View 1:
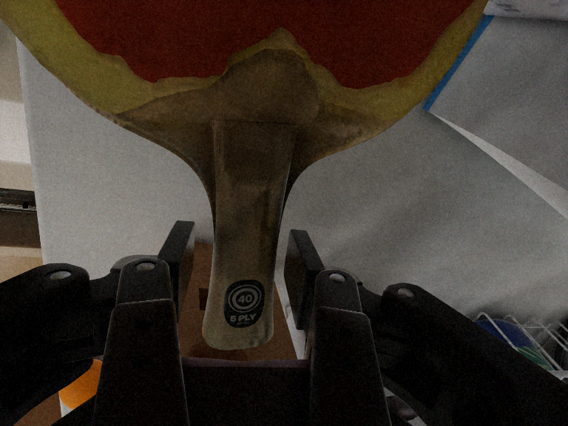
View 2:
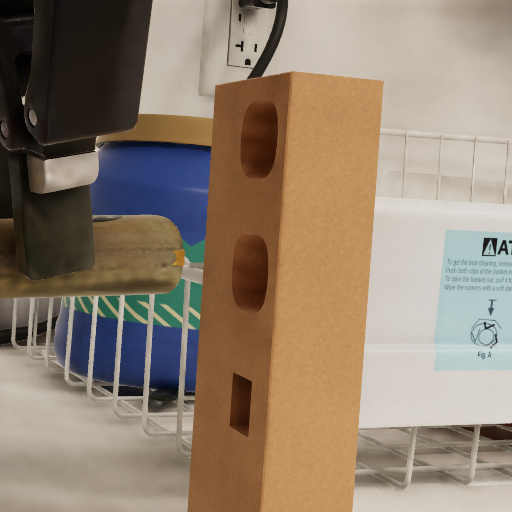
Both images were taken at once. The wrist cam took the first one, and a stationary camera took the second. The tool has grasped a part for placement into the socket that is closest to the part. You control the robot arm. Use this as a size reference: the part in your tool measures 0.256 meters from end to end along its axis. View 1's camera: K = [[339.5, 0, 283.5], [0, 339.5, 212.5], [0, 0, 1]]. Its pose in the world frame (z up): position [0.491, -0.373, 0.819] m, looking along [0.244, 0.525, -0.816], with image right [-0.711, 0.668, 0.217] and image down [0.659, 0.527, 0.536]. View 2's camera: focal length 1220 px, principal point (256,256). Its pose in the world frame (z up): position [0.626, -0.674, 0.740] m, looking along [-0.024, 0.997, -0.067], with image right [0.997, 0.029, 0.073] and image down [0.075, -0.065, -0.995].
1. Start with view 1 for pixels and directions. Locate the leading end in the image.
(238,329)
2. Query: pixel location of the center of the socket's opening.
(219,363)
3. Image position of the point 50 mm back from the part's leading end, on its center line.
(247,244)
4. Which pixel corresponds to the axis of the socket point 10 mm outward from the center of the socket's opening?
(225,351)
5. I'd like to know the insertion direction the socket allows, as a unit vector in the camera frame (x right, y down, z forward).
[-0.40, 0.81, 0.42]
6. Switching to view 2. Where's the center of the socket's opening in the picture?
(249,272)
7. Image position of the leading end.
(157,254)
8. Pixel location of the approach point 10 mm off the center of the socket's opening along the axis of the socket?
(221,271)
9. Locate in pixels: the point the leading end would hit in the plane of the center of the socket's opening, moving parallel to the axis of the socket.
(252,258)
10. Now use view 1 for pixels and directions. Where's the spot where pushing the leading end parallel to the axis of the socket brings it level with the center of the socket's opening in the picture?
(215,371)
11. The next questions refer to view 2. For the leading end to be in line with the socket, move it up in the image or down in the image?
Down
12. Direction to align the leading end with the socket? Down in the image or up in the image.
Down
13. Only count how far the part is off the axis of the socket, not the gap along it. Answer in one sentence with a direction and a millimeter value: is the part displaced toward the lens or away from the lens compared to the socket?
It is displaced 2.5 mm toward the lens.
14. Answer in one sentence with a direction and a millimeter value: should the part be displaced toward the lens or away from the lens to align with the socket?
It should be displaced 2.5 mm away from the lens.
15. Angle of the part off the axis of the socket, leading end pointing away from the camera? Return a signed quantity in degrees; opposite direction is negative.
15.0
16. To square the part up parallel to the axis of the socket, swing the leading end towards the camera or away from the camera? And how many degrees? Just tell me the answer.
Towards, 15.0°
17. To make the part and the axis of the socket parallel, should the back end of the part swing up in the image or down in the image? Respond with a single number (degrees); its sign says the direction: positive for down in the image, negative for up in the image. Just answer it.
-3.8
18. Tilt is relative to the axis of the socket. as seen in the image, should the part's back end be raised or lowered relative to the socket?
it should be raised.
